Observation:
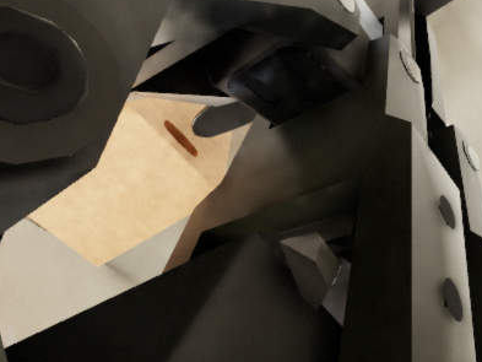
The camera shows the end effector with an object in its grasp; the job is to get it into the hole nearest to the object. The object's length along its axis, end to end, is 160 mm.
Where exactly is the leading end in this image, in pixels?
(194, 131)

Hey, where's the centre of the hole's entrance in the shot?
(181, 138)

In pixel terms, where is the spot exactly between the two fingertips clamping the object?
(381, 23)

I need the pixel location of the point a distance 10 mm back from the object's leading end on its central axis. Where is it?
(220, 116)

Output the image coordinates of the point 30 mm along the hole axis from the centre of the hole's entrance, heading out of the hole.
(260, 89)

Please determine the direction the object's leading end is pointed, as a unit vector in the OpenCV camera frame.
[-0.82, 0.48, 0.32]

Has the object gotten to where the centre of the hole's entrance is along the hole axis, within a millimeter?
no

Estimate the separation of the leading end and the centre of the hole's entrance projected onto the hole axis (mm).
5.0

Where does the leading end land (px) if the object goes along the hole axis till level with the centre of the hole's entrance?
(182, 139)

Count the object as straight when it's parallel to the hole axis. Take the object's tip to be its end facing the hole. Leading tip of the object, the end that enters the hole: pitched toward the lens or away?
Away

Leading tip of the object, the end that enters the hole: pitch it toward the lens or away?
Toward the lens

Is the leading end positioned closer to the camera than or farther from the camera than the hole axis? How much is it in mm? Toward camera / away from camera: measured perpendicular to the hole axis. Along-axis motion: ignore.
0.1 mm farther

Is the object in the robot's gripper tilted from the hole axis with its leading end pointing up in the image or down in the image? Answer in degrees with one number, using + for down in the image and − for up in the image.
-1.1
